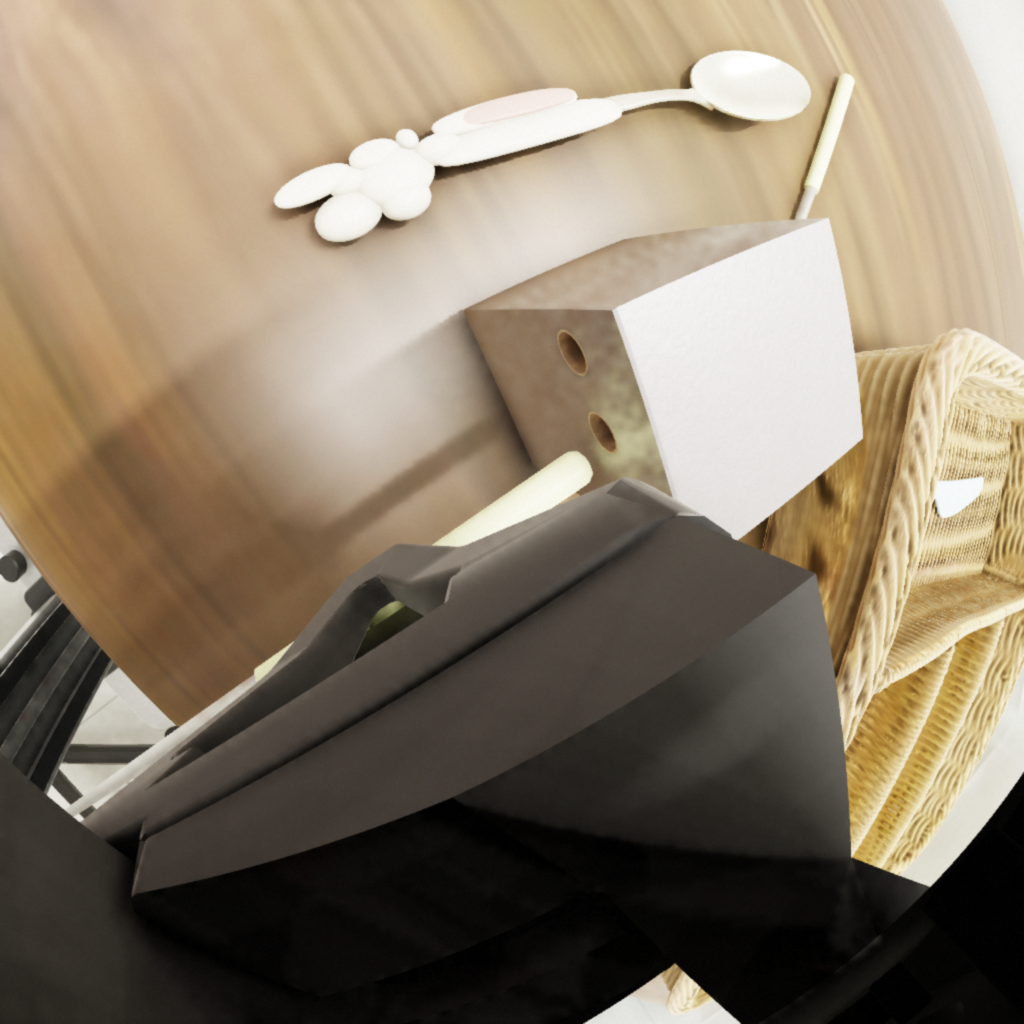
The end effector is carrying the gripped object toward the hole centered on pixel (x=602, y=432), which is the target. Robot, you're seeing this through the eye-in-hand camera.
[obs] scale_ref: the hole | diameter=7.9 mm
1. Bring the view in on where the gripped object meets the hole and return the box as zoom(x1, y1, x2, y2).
zoom(470, 360, 670, 560)
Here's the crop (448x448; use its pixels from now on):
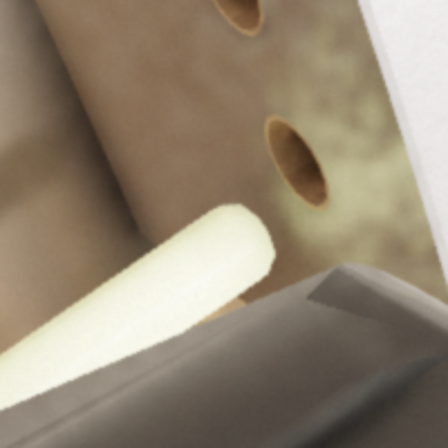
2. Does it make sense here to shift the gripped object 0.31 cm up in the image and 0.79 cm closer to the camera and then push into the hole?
No. Tilt the gripped object's back end 3° up in the image and 5° closer to the camera, pivoting on its leading end. Then make that move, and push it straight in.
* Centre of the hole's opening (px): [296, 163]
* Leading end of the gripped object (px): [260, 228]
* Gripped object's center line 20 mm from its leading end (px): [70, 357]
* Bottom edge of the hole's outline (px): [321, 205]
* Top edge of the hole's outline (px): [271, 121]
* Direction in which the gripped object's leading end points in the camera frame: [0.83, -0.56, 0.06]
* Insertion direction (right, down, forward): [0.85, -0.51, 0.16]
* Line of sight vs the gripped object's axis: 77°
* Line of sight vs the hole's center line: 68°
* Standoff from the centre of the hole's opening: 0.29 cm
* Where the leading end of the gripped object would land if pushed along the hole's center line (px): [287, 212]
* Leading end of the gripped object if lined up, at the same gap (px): [268, 180]
